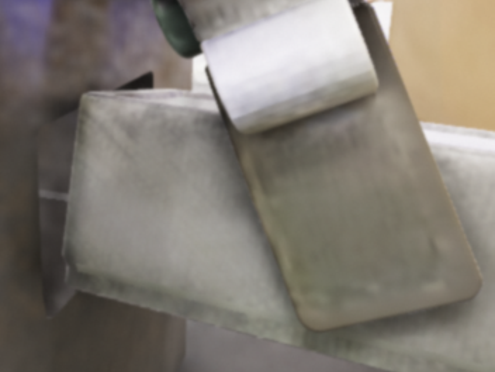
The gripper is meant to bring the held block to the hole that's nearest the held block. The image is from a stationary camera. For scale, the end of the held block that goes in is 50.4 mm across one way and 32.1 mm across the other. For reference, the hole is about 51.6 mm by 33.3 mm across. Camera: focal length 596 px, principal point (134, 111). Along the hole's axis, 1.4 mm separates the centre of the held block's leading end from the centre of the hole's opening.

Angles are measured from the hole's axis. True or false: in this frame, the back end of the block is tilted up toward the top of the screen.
False

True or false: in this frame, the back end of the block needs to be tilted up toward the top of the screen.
True

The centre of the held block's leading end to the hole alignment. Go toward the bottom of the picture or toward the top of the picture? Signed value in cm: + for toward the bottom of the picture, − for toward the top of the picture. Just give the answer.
+0.2

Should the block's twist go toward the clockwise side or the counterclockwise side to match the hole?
counterclockwise

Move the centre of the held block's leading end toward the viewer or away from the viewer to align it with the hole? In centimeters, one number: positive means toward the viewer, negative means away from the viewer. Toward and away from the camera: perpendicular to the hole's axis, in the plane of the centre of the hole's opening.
+0.2

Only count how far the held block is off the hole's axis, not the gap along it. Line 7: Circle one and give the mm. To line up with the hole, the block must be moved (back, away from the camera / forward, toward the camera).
Forward, toward the camera, 2 mm

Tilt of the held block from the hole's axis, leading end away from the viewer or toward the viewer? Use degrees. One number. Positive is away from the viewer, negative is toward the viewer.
-1.3

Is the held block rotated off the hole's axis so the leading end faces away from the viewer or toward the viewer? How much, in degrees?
1.3° toward
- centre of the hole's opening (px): (107, 176)
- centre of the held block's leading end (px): (120, 167)
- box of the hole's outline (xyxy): [36, 70, 153, 328]
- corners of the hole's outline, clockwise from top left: (36, 125), (153, 70), (152, 208), (43, 328)
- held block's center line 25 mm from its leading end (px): (248, 191)
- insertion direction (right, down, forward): [-0.93, -0.09, 0.35]
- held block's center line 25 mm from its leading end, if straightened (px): (248, 184)
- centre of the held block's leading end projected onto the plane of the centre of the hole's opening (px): (113, 166)
